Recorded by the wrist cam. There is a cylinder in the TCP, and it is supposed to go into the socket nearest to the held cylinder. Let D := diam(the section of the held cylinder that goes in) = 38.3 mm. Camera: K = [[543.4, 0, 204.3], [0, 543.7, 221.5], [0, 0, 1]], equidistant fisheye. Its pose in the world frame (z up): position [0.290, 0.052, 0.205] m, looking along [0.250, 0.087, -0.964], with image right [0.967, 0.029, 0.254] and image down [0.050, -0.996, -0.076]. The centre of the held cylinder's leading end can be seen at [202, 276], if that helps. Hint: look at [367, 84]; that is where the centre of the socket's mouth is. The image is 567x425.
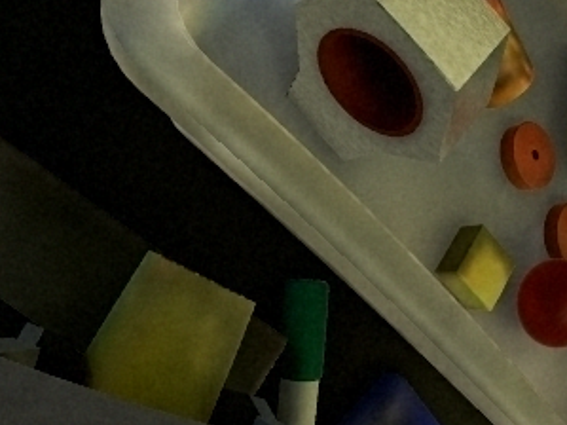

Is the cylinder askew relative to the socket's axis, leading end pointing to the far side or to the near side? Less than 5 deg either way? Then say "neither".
Near side
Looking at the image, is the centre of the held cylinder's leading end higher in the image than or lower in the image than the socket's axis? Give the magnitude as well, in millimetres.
7.3 mm lower
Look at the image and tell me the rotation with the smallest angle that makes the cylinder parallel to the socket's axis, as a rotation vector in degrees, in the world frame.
[-4, 4, -21]
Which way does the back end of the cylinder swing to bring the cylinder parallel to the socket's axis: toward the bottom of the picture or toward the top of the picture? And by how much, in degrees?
20 deg up
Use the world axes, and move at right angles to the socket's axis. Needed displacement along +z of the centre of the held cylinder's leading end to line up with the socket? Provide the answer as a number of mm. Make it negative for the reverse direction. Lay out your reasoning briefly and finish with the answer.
Move toward the bottom of the picture ≈ -7.3 mm, along [0.69, -0.71, 0.16]
Move to the far side ≈ 7.1 mm, along [0.11, -0.12, -0.99]
z: -7.3 × 0.16 + 7.1 × -0.99 = -8.2 mm
=> -8.2
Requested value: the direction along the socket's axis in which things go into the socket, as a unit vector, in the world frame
[0.72, 0.70, 0.00]
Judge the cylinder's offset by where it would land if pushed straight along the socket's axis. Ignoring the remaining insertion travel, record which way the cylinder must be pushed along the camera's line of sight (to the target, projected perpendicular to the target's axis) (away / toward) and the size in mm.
Away, 7.1 mm
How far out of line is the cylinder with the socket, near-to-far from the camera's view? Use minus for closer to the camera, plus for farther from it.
-7.1 mm
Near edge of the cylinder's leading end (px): [206, 280]
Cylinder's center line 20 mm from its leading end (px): [169, 342]
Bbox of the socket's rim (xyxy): [323, 35, 416, 130]
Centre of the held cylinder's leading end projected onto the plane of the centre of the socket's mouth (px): [392, 91]
